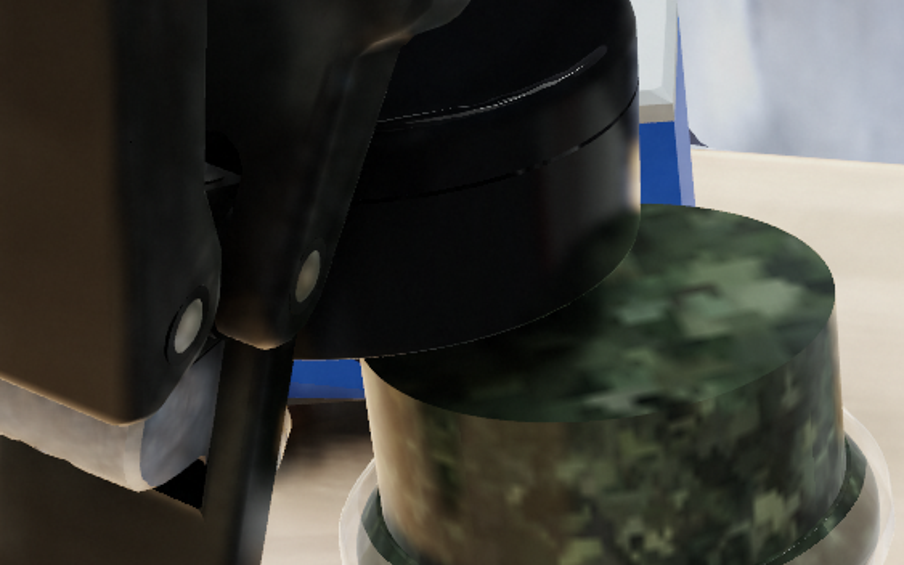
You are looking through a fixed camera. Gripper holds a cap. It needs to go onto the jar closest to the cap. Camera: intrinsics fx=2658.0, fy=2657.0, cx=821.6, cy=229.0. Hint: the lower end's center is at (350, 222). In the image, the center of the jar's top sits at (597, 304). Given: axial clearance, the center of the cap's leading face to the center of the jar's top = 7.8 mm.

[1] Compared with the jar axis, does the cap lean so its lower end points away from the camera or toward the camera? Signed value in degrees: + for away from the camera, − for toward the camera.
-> 1

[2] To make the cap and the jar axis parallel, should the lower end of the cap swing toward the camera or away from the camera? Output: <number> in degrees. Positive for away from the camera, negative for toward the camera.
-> -1

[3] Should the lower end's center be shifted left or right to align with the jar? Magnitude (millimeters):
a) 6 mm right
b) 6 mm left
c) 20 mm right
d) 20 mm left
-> c

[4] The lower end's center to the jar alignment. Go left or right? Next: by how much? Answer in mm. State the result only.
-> Right, 20 mm

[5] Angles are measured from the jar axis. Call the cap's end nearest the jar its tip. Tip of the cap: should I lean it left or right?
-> Right.

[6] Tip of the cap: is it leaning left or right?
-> Left.

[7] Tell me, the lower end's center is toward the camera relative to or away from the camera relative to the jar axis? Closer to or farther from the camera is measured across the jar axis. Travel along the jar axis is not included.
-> Away

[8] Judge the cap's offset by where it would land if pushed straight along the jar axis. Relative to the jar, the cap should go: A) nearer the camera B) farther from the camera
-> A
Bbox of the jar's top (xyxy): [356, 202, 835, 423]
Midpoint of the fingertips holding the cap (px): (263, 507)
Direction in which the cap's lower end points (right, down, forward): [-0.02, 0.90, 0.44]
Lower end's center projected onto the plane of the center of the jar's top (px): (362, 303)
